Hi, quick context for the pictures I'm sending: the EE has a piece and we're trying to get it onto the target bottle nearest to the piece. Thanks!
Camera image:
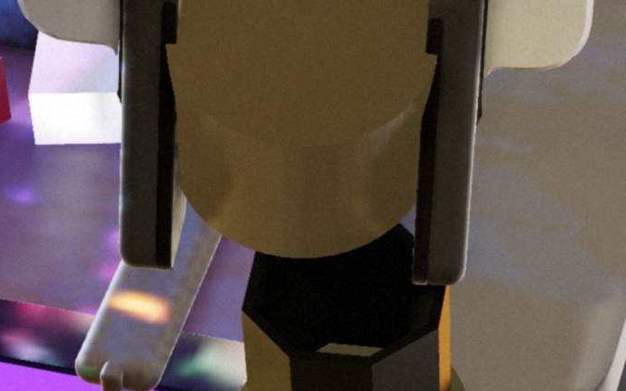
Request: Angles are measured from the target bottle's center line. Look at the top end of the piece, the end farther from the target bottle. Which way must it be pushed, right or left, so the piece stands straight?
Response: Left
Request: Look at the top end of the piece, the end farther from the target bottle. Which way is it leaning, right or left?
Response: Right
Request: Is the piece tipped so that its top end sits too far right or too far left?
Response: right
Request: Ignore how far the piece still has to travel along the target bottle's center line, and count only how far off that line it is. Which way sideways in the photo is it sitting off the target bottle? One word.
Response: left
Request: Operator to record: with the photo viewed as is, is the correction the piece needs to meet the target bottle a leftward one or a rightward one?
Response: Rightward
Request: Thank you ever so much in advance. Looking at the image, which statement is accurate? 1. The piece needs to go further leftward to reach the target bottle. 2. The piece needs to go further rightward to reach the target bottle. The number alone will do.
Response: 2
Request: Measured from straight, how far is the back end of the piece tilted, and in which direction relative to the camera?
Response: 14°, toward the camera
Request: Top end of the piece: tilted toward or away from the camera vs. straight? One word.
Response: toward
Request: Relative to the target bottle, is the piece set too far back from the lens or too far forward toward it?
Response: Too far back from the lens, 9 mm.
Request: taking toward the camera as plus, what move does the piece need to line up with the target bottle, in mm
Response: +9 mm
